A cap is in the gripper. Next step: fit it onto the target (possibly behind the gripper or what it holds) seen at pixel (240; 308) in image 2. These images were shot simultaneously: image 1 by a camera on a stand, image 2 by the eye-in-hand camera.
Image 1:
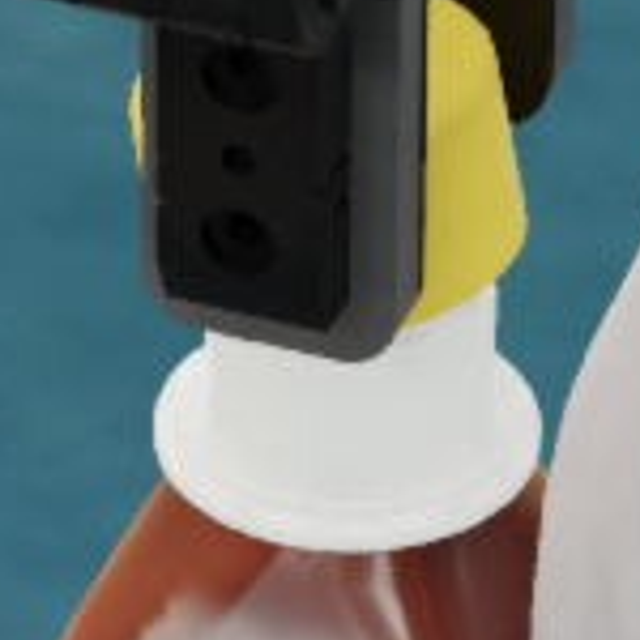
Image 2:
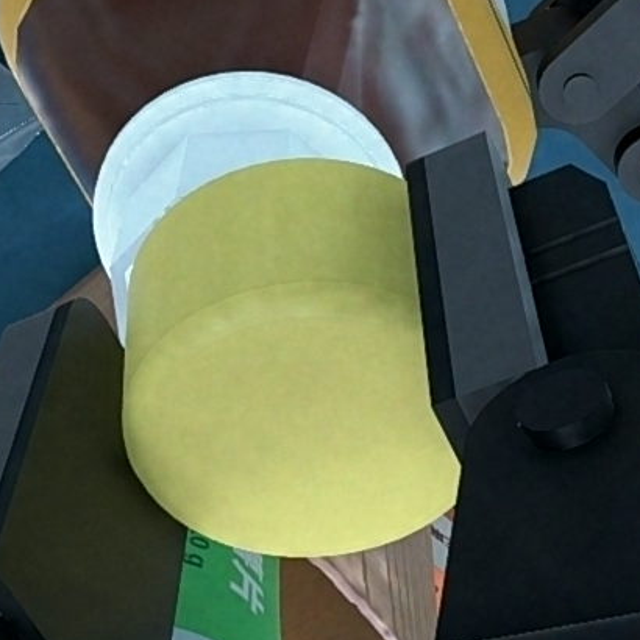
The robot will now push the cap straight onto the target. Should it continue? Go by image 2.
No. Tilt the cap's rear end 4° left and 10° closer to the camera, pivoting on its leading end. Shift the cap 5.6 mm left and 5.5 mm farther from the camera. Then guide it straight on.
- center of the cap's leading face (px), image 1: [342, 247]
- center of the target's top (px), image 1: [350, 261]
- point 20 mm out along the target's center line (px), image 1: [353, 64]
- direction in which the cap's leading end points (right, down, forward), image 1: [0.16, 0.84, 0.51]
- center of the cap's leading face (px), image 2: [302, 301]
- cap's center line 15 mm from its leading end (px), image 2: [310, 420]
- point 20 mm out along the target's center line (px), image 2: [227, 431]
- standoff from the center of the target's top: 7.0 mm
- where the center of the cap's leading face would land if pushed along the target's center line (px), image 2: [304, 262]
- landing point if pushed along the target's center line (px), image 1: [341, 315]
